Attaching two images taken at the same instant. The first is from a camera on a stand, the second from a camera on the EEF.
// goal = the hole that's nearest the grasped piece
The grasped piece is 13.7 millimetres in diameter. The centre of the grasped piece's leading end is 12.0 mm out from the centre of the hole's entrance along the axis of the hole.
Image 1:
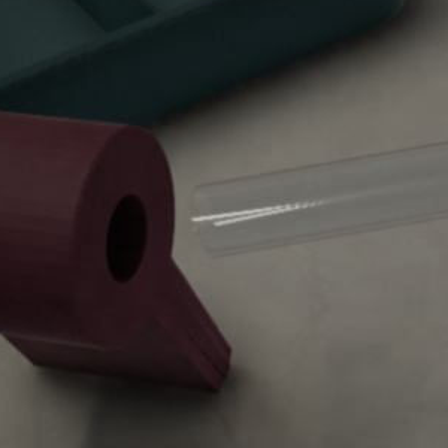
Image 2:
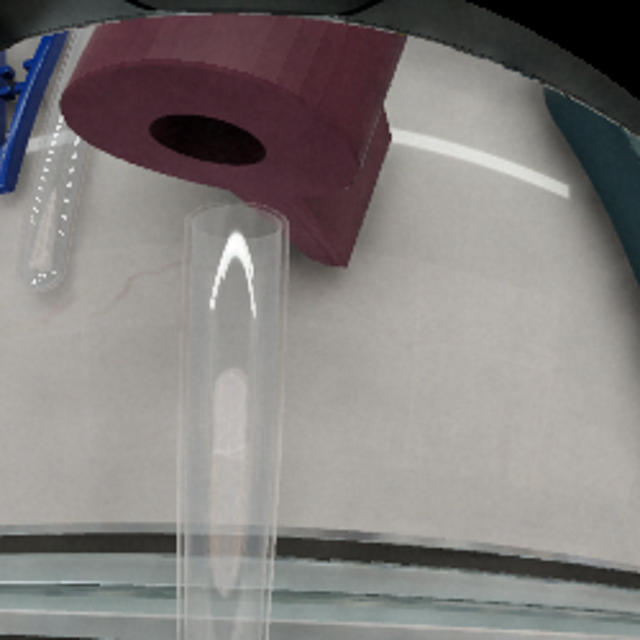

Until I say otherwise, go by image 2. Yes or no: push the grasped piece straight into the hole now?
No. Swing the grasped piece's tail end 13.1 degrees left and 11.1 degrees away from the camera, pivoting on its leading end. Shift the grasped piece 7 mm left. Then push it straight in.
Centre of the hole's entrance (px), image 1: x=126, y=238
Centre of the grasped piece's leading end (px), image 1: x=202, y=222
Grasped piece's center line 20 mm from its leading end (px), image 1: x=306, y=204
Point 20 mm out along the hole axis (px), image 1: x=226, y=250
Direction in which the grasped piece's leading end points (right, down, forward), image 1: [-0.96, 0.17, 0.23]
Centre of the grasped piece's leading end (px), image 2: x=236, y=222
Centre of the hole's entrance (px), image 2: x=207, y=141
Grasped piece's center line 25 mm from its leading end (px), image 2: x=231, y=391
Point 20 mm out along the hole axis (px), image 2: x=165, y=260
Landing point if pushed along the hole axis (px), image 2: x=261, y=153
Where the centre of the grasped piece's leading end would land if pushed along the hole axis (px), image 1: x=144, y=215
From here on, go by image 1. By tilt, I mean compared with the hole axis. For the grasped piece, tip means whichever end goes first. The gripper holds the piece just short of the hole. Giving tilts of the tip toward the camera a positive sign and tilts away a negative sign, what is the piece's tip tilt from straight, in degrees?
+5.8°
